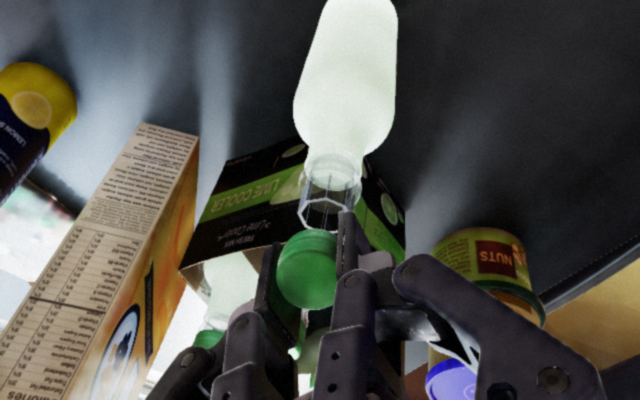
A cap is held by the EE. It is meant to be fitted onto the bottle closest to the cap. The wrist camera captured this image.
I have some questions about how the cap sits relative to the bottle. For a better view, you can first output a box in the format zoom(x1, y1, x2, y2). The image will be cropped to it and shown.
zoom(240, 160, 410, 330)
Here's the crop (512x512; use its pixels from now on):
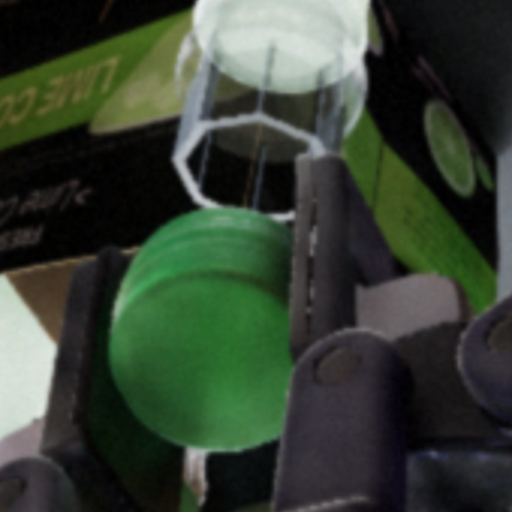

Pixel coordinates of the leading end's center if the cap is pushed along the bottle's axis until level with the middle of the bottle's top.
(243, 215)

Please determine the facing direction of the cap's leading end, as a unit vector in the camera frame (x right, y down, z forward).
[0.08, -0.32, 0.94]

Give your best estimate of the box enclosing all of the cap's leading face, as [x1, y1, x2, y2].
[127, 203, 330, 384]

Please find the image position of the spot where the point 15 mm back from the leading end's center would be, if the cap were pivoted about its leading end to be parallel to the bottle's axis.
(210, 395)

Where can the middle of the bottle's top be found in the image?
(254, 171)

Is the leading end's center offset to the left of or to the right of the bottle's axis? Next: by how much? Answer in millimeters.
left, 0.4 mm

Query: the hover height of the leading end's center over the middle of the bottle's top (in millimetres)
13.6 mm

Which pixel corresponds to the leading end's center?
(228, 296)

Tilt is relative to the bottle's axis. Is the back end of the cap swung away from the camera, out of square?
No

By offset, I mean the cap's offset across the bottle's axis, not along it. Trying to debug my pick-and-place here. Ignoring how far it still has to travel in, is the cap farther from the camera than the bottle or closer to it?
Farther

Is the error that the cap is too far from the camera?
Yes

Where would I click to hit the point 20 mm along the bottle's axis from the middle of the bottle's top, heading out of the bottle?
(232, 294)

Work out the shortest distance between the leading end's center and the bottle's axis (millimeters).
8.9 mm
